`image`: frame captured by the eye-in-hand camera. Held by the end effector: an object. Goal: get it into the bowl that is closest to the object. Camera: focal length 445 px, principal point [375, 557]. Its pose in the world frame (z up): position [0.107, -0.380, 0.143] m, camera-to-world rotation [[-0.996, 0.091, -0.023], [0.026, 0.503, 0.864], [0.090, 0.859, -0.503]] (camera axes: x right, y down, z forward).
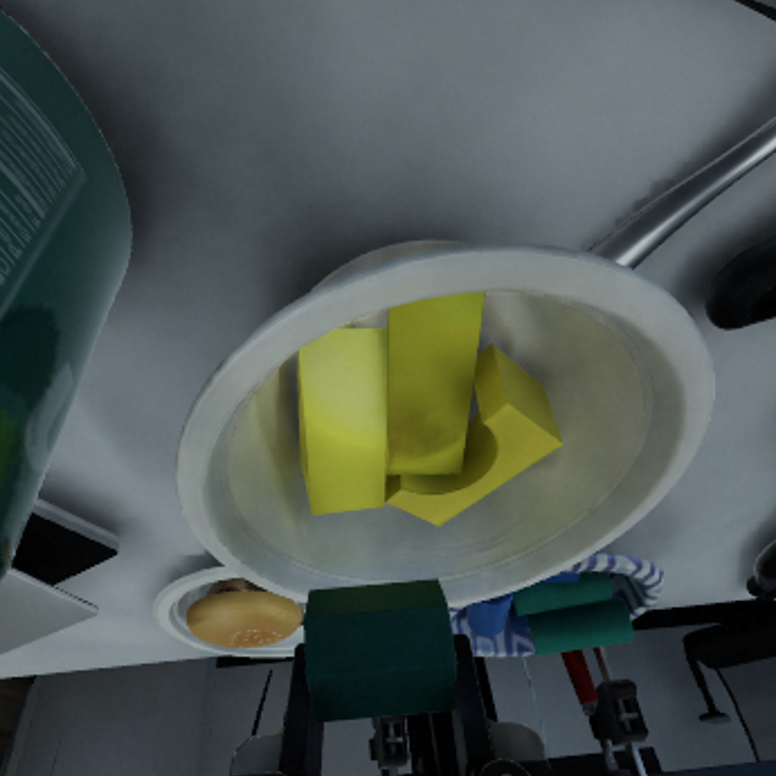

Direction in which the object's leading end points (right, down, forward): [-0.08, -0.93, 0.35]

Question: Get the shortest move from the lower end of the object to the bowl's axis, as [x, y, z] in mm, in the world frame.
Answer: [-22.4, -11.3, 0.0]
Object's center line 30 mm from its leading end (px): [383, 687]

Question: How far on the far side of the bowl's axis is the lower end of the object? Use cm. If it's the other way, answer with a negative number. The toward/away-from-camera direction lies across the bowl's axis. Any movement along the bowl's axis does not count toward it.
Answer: +0.89

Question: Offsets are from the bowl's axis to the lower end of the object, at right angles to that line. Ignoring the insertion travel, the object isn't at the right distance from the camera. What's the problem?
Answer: It's too far from the camera.

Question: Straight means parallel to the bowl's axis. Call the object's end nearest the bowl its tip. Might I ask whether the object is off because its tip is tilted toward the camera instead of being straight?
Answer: Yes
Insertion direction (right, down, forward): [-0.09, -0.86, 0.50]
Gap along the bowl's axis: 2.02 cm
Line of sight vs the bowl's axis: 55°
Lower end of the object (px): [374, 591]
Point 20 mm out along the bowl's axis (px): [447, 567]

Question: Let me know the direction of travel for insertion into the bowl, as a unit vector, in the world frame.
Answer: [0.00, 0.00, -1.00]
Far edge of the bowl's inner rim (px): [439, 601]

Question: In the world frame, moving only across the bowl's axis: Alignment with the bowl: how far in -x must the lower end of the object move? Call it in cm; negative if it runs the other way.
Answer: +2.24
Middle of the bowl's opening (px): [437, 513]
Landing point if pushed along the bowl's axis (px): [369, 538]
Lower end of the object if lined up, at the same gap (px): [447, 567]

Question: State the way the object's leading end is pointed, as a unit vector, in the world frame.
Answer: [-0.01, -0.17, -0.98]
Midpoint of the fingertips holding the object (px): [383, 653]
